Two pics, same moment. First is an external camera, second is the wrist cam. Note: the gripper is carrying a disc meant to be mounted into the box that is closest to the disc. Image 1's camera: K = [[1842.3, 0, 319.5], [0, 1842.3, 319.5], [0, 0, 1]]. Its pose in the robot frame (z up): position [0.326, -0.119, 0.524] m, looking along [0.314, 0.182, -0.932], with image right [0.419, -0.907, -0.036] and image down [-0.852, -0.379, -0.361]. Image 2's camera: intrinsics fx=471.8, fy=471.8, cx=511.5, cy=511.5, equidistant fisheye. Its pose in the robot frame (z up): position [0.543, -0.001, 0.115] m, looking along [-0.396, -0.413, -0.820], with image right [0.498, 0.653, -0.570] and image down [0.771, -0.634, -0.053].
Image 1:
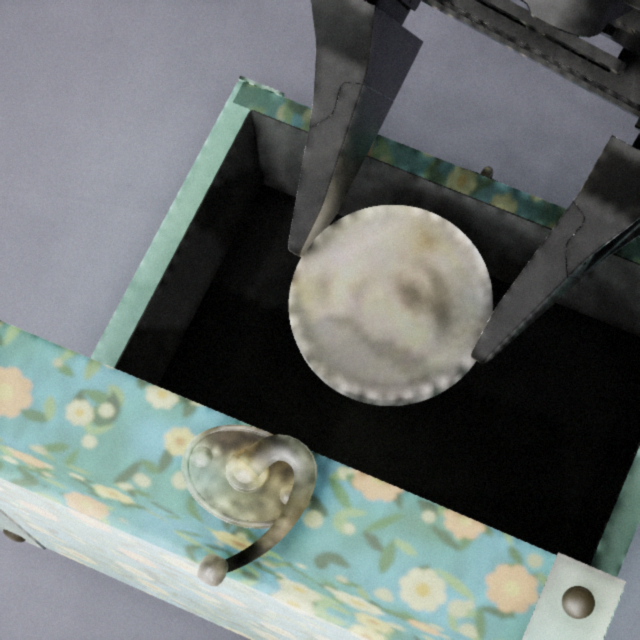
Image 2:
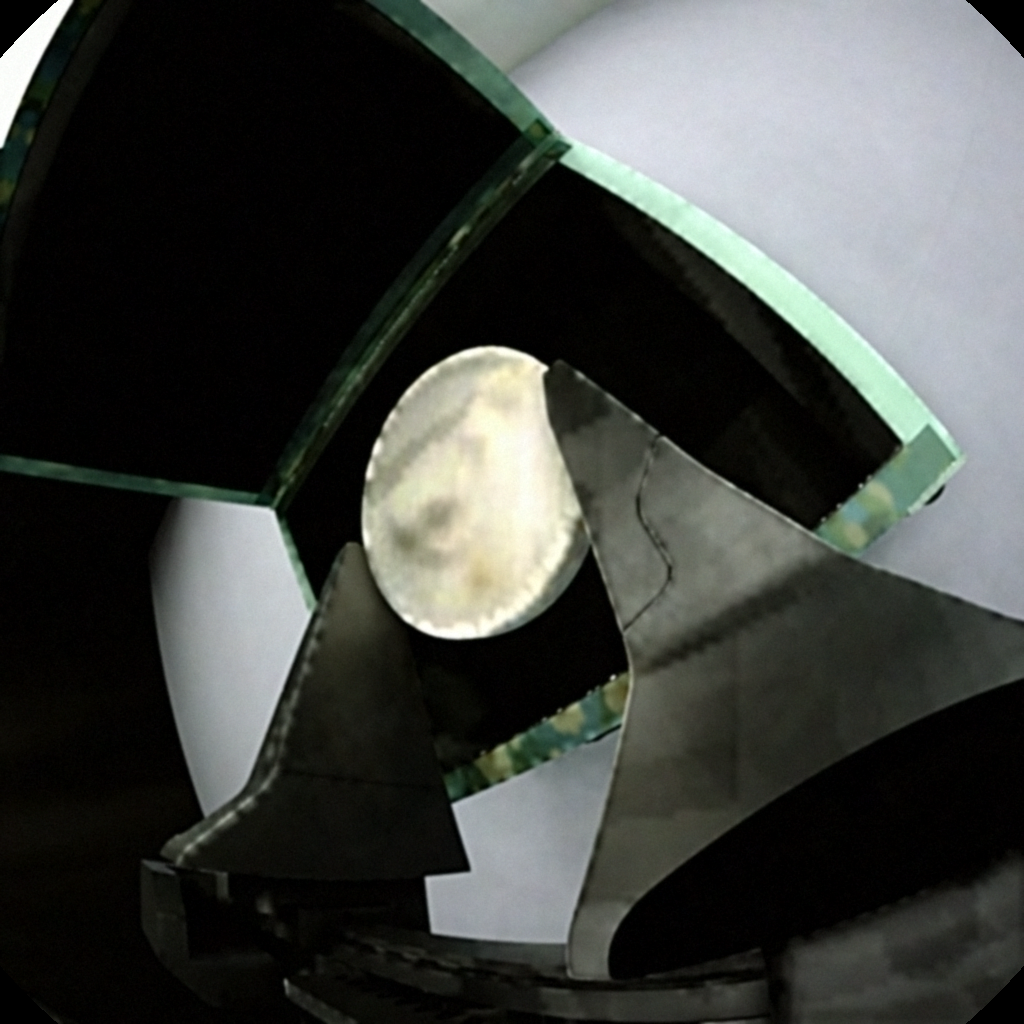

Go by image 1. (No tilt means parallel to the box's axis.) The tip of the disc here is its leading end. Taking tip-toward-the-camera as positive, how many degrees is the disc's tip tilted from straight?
-5 degrees
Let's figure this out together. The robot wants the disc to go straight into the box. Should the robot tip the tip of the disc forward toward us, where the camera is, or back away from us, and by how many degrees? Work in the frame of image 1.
Forward toward us, 5 degrees.
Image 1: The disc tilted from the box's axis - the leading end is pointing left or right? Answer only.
right
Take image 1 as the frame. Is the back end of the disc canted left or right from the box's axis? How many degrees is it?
left, 4°
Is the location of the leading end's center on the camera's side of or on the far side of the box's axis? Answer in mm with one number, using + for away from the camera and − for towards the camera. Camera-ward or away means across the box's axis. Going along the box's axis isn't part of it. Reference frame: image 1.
9.0
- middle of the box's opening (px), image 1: (400, 349)
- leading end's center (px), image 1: (391, 309)
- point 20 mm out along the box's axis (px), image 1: (400, 324)
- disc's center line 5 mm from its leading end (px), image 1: (390, 304)
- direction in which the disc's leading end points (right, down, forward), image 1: [0.10, 0.28, 0.95]
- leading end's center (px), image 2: (478, 493)
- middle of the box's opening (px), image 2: (470, 489)
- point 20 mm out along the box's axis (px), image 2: (406, 480)
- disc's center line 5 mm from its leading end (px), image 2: (461, 489)
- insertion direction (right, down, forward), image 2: [0.57, 0.05, 0.82]
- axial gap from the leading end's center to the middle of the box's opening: 8.4 mm
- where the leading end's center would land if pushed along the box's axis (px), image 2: (502, 497)
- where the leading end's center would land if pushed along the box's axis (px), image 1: (391, 320)
